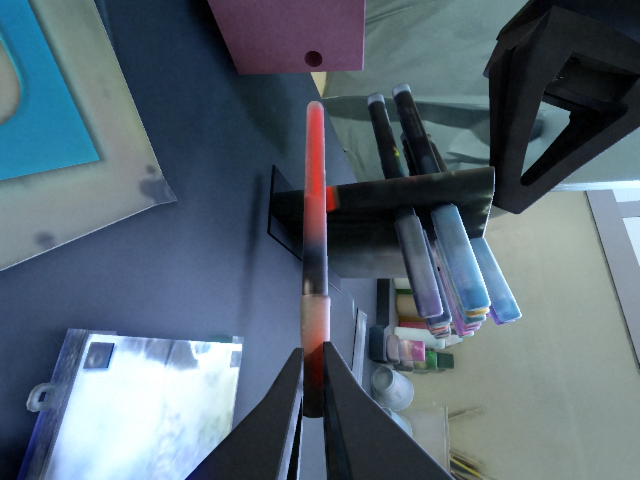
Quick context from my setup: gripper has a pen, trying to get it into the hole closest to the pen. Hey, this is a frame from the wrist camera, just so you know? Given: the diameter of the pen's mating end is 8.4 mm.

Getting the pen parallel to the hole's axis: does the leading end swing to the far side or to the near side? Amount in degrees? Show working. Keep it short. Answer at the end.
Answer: Leading end at (315, 105)
50 mm back along its center line: (314, 201)
If it were straight, that would be at (306, 202)
The difference has a component of 0.9 px to the near side
At about 1.02 px/mm, that's 0.9 / 1.02 = 0.9 mm
Its back end leans asin(0.9 / 50) = 1° that way, so its leading end points to the far side
Final answer: near side, 1 degree

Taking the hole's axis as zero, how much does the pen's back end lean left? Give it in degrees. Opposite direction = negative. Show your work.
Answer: Leading end at (315, 105)
50 mm back along its center line: (314, 201)
If it were straight, that would be at (306, 202)
The difference has a component of 8.3 px right
At about 2.39 px/mm, that's 8.3 / 2.39 = 3.5 mm
Its back end leans asin(3.5 / 50) = 4° that way, so its leading end points left
Final answer: -4

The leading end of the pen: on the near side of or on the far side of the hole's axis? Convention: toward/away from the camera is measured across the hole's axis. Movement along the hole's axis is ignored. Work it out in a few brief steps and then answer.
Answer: Leading end at (315, 105), hole at (313, 59)
Gap along the axis ≈ 31.0 mm
Pushed straight in, it lands at (319, 55)
Its miss has a component of 4.8 px to the near side
Scale that way ≈ 1.74 px/mm
Offset = 4.8 / 1.74 = 2.8 mm
Final answer: near side

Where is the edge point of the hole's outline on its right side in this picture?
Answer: (322, 60)

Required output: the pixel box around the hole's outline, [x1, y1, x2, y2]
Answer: [304, 50, 322, 66]

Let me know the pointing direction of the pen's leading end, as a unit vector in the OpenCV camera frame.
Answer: [0.00, -0.95, 0.32]
